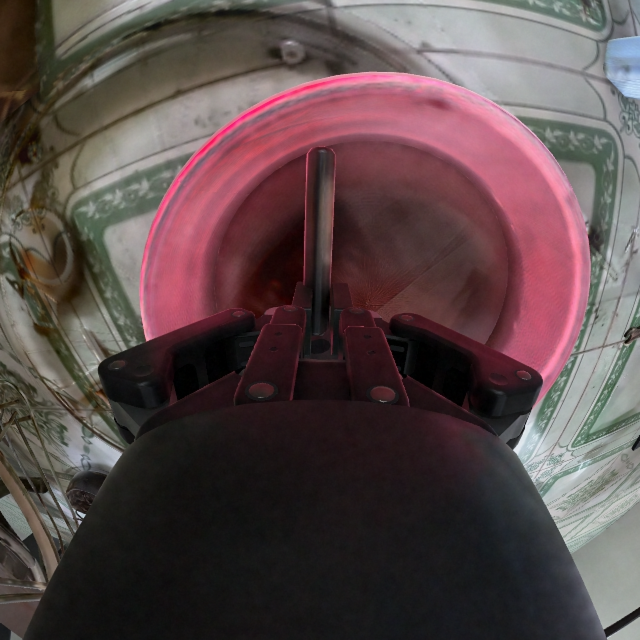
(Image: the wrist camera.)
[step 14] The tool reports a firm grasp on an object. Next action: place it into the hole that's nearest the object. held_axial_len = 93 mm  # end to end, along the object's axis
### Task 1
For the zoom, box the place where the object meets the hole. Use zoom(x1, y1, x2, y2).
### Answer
zoom(240, 240, 410, 410)
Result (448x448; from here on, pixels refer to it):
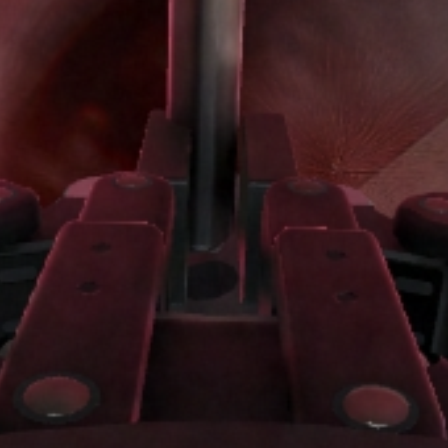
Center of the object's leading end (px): (198, 250)
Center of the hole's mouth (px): (205, 279)
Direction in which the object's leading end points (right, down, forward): [-0.03, 0.92, 0.39]
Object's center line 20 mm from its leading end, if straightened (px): (186, 161)
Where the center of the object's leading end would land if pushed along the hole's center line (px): (206, 303)
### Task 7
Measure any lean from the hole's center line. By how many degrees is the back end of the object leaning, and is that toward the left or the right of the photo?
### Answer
9°, toward the right.
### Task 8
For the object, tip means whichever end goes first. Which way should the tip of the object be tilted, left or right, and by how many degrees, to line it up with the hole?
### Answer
Right, 9 degrees
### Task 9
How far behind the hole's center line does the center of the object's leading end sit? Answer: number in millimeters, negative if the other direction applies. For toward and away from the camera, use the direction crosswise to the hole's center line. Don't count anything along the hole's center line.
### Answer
-8
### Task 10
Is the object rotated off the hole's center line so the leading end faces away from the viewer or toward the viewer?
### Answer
Toward
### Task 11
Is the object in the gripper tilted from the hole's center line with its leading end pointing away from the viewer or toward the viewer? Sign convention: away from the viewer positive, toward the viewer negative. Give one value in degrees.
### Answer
-9
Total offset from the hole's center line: 8 mm
